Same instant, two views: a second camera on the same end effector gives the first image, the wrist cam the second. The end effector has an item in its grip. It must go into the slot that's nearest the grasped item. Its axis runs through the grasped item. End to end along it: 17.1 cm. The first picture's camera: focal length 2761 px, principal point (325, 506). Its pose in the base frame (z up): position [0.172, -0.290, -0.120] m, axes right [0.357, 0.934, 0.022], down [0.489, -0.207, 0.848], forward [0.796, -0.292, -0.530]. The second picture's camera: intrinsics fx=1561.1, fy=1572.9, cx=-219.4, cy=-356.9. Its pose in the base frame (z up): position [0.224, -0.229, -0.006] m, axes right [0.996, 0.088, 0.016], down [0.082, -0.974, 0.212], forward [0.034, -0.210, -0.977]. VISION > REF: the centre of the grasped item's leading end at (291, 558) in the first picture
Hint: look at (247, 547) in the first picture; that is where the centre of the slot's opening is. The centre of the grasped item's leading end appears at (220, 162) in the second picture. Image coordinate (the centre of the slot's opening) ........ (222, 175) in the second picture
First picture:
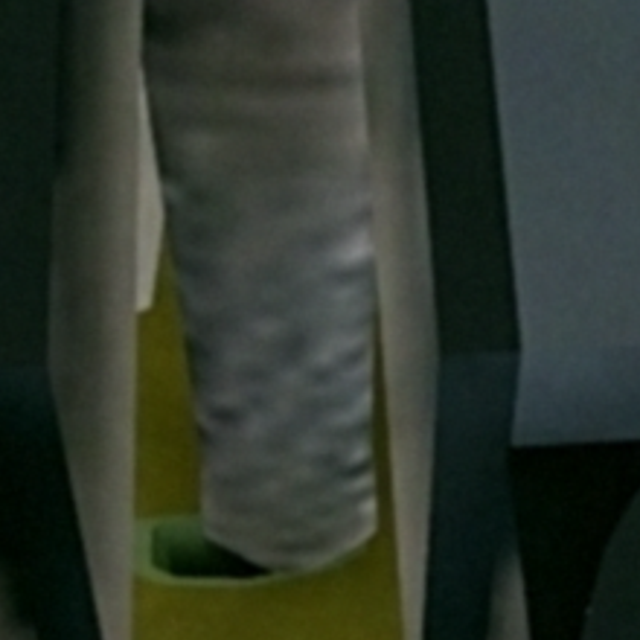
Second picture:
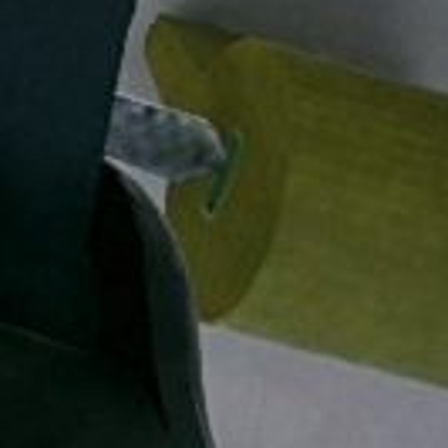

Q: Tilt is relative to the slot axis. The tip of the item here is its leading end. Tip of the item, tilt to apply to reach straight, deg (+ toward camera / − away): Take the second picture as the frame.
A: 13°

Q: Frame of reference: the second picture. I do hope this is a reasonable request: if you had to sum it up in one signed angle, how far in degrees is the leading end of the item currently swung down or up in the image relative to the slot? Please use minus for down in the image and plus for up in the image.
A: -2°

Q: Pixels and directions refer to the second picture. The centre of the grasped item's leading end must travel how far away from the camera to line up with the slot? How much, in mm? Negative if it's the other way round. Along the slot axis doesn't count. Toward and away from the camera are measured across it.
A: 3.5

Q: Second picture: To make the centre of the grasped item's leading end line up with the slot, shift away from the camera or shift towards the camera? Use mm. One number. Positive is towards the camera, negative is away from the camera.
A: -3.5
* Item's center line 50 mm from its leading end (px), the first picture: (269, 139)
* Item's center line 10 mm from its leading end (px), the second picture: (161, 142)
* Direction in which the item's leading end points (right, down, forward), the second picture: [0.88, 0.37, 0.29]
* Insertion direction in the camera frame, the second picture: [0.95, 0.29, 0.08]
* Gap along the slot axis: 2.3 mm
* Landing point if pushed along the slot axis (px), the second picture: (235, 166)
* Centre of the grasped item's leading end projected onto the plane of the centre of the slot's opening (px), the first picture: (298, 578)

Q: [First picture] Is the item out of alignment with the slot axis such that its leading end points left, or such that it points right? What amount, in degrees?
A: Left, 5°

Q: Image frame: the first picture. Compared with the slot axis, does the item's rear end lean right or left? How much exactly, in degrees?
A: Right, 5°
